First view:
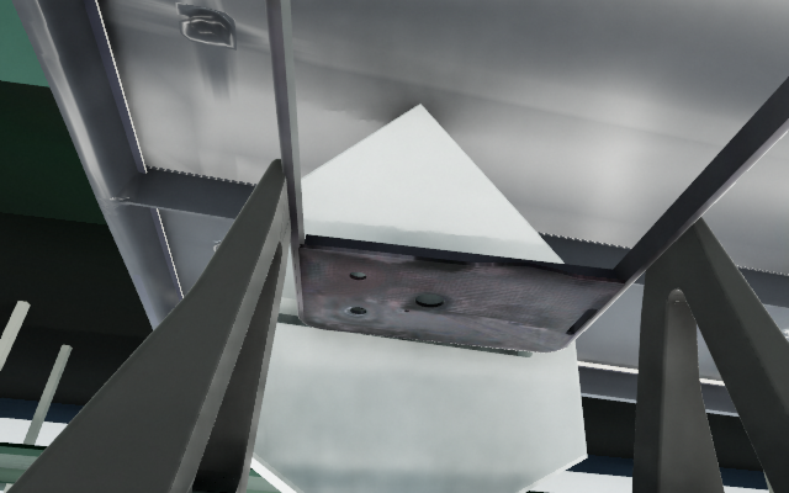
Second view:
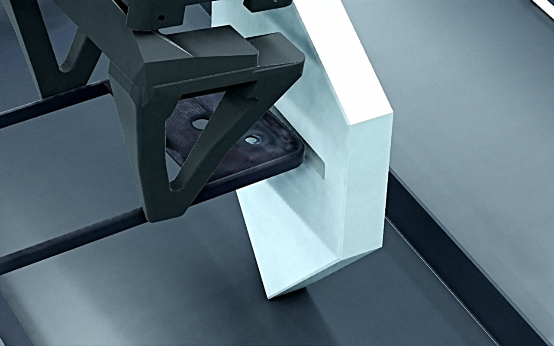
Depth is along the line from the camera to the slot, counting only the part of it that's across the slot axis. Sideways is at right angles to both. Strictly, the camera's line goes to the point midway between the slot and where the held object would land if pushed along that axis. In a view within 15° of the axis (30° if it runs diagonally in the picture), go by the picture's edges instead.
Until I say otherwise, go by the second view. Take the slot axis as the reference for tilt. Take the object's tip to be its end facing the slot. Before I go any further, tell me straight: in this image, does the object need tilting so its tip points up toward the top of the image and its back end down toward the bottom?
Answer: No
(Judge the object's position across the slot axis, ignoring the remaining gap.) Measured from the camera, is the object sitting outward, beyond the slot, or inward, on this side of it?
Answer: Outward
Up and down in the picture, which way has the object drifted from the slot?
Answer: Up
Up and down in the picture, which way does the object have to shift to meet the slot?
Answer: Down
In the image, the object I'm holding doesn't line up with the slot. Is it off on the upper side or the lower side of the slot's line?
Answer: upper
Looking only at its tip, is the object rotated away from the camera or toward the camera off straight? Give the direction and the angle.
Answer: Away from the camera, 4°
